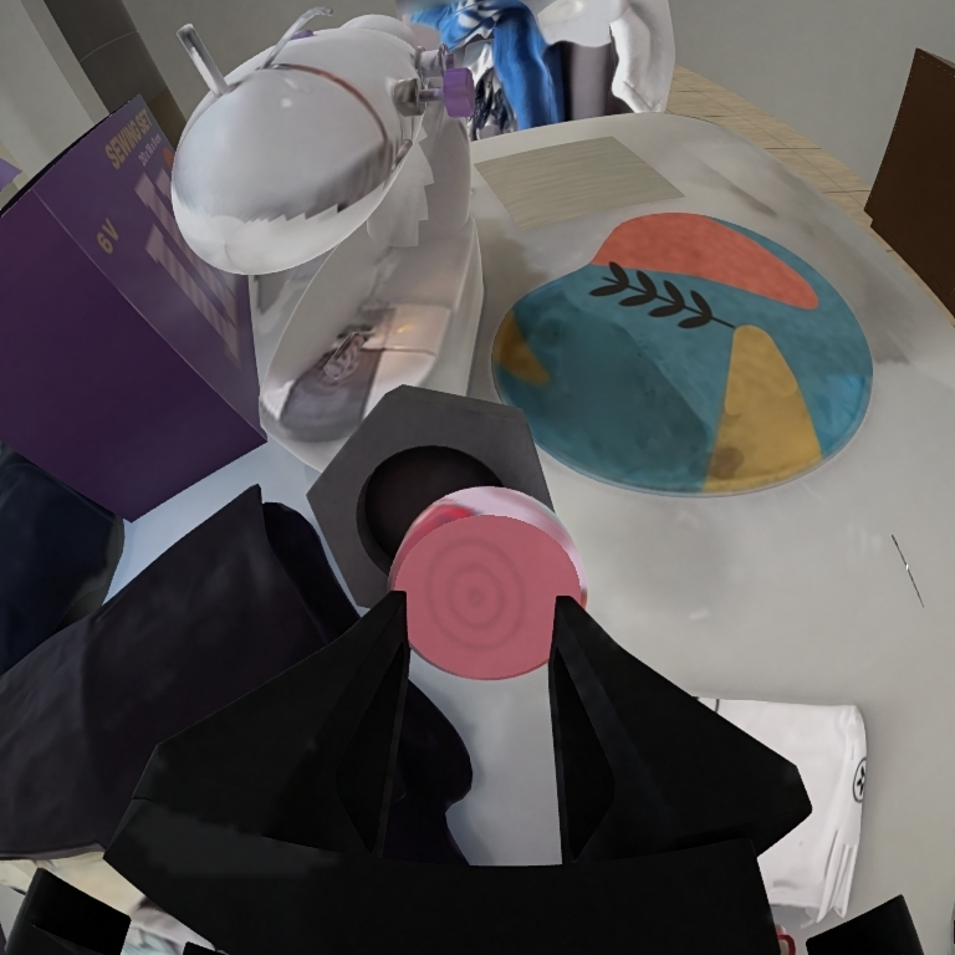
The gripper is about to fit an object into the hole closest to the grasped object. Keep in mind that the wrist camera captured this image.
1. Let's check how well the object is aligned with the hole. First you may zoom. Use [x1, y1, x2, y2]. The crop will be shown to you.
[330, 390, 720, 780]
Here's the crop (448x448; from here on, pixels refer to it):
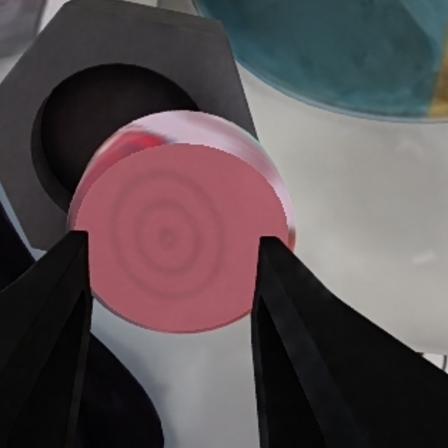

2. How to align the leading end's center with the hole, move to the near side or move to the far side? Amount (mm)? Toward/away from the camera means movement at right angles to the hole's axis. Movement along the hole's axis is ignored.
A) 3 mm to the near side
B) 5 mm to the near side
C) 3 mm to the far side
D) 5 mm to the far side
A

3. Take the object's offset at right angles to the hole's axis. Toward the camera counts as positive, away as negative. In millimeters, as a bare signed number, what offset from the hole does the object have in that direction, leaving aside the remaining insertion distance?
-3

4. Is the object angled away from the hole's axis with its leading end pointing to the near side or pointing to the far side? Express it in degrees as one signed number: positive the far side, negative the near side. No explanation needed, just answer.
3

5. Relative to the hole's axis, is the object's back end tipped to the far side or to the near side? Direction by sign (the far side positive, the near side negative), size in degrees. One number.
-3

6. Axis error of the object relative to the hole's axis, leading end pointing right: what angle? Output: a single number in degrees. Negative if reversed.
0
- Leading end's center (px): [181, 207]
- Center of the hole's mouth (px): [119, 153]
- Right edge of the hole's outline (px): [210, 168]
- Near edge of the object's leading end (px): [199, 110]
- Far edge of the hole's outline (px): [109, 231]
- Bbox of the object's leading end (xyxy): [81, 109, 282, 292]
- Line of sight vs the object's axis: 25°
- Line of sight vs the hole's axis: 23°
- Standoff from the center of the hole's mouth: 19 mm
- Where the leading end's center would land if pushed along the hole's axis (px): [182, 172]
